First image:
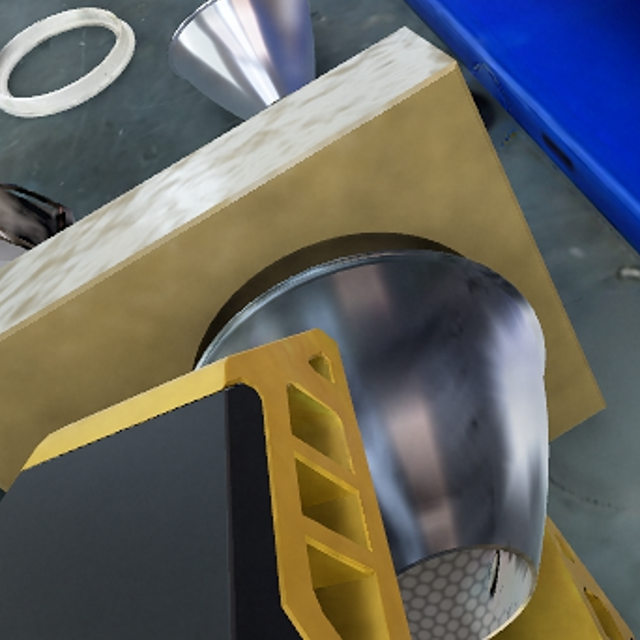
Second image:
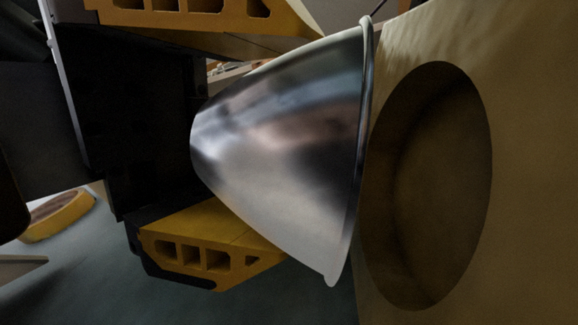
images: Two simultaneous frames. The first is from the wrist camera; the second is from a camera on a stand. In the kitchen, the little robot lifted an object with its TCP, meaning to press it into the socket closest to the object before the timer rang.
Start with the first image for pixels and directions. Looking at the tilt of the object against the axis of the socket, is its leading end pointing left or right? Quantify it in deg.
Right, 2°
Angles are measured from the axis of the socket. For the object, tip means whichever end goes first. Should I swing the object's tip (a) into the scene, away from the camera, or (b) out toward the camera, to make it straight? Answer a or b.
a
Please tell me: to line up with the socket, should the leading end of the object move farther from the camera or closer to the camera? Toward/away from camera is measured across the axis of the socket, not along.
Farther
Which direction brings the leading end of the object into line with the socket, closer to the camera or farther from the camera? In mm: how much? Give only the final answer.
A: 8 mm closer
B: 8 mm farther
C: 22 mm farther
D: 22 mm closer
B
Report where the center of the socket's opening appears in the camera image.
(359, 377)
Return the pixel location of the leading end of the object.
(375, 404)
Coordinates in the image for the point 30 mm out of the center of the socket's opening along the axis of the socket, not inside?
(395, 468)
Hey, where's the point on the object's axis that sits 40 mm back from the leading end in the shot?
(434, 579)
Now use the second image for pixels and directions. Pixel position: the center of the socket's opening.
(390, 179)
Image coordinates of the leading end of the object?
(341, 156)
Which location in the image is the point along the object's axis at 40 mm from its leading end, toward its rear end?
(230, 143)
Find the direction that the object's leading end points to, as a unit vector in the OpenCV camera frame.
[0.98, 0.12, -0.16]
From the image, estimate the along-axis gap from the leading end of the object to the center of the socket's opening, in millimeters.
20 mm
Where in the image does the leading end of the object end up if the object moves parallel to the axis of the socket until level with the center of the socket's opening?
(401, 164)
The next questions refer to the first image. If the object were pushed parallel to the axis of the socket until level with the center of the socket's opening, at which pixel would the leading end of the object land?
(354, 349)
